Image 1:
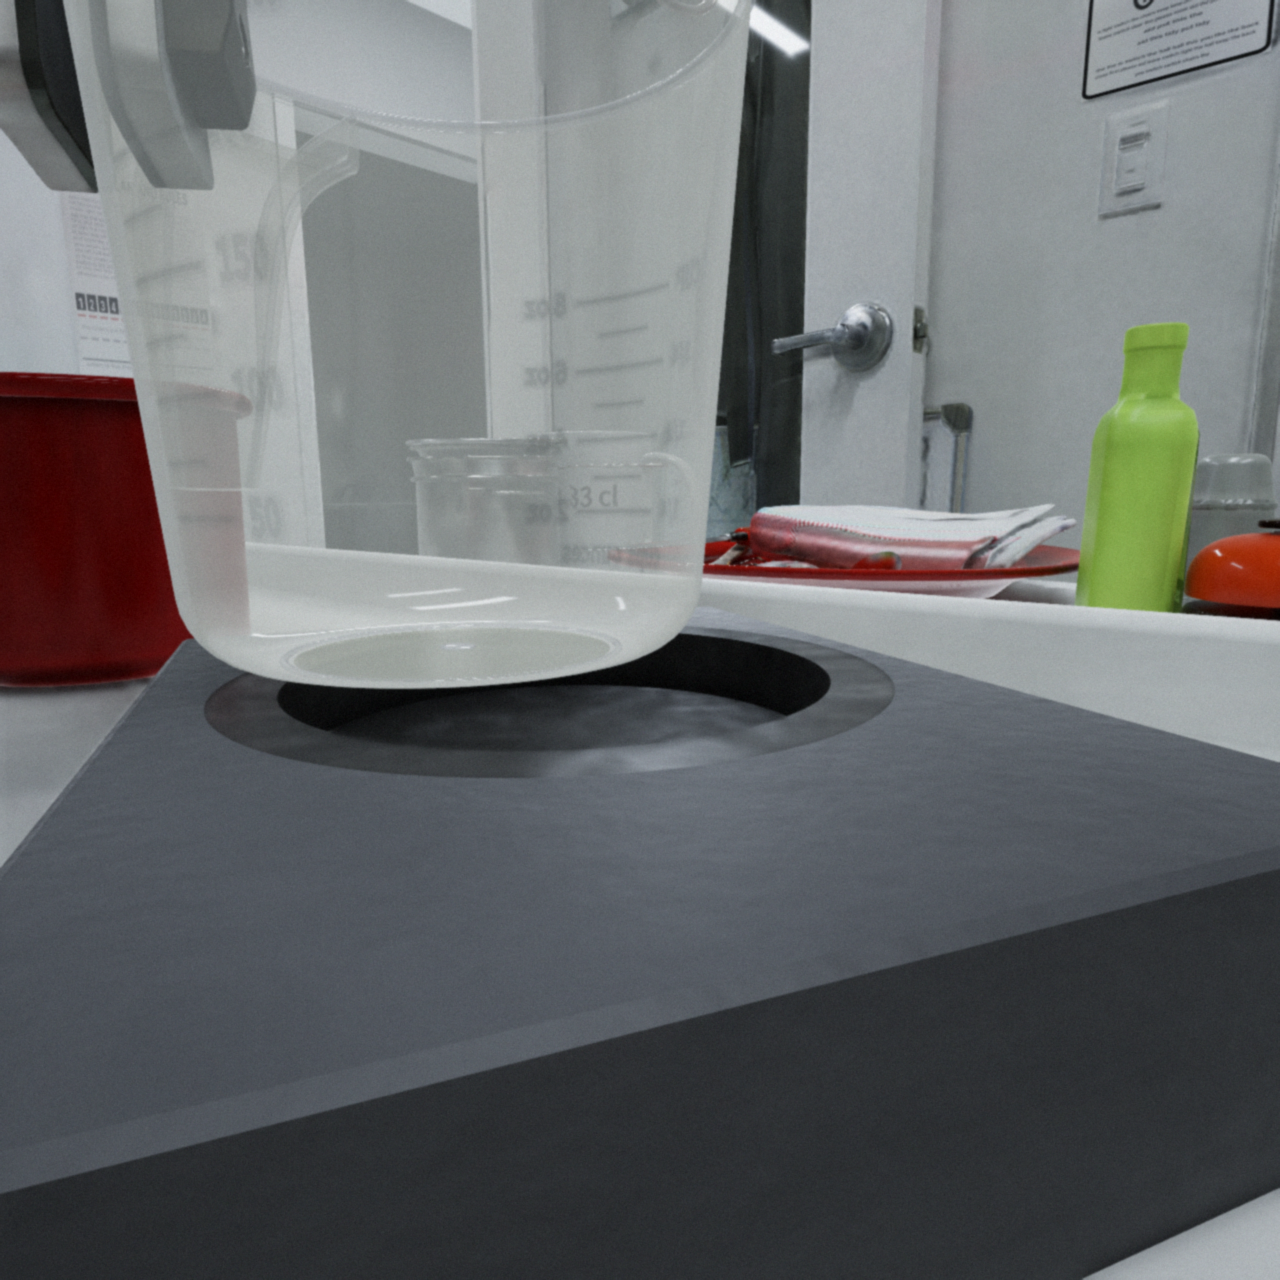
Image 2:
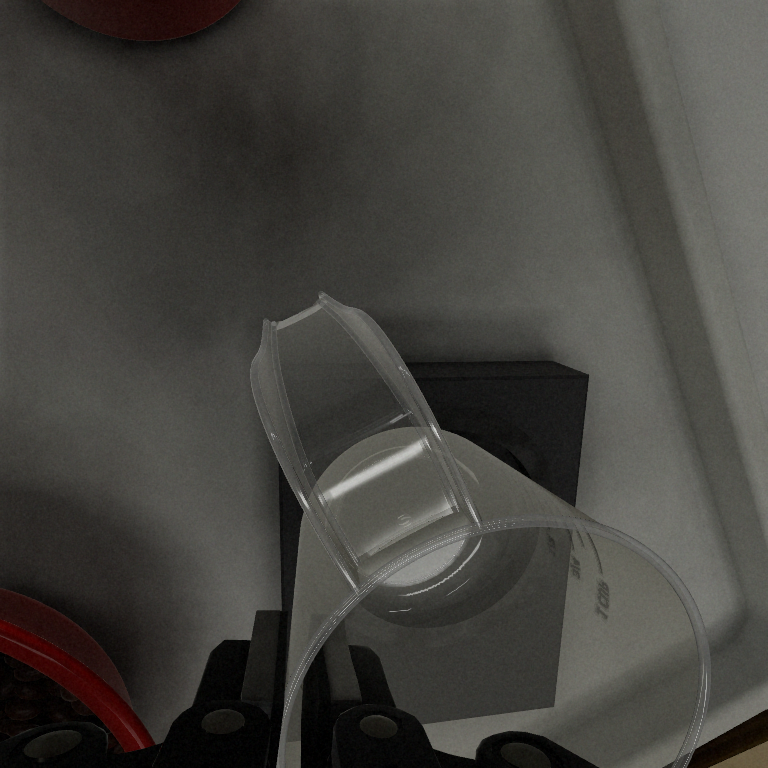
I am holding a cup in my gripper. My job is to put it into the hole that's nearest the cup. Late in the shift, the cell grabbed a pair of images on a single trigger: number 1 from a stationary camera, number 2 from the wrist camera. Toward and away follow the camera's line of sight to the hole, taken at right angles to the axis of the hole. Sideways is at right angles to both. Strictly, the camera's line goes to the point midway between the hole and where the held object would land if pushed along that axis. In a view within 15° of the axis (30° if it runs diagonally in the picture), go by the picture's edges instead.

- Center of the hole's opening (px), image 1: x=561, y=671
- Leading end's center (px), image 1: x=457, y=653
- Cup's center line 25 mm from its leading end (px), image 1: x=450, y=472
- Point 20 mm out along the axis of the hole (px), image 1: x=558, y=526
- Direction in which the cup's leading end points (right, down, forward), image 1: [0.01, 0.99, 0.16]
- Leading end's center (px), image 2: x=403, y=519
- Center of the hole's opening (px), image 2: x=439, y=533
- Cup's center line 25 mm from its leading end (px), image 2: x=423, y=558
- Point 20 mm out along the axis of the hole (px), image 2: x=457, y=564
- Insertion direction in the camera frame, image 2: [-0.18, -0.22, 0.96]
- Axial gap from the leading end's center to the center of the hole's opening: 2.3 mm
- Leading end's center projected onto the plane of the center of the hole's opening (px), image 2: x=402, y=516
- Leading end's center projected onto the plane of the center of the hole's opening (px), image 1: x=458, y=669
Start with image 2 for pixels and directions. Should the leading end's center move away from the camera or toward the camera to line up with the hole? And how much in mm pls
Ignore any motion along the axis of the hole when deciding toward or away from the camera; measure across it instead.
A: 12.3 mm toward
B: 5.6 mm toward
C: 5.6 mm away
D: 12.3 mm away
D
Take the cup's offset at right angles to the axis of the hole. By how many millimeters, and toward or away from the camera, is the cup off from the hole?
12.3 mm toward the camera.
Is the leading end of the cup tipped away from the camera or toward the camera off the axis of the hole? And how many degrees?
Away, 1°
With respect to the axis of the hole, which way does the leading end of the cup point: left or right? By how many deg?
Left, 1°
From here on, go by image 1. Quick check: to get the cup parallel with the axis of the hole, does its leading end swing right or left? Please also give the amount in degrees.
0°
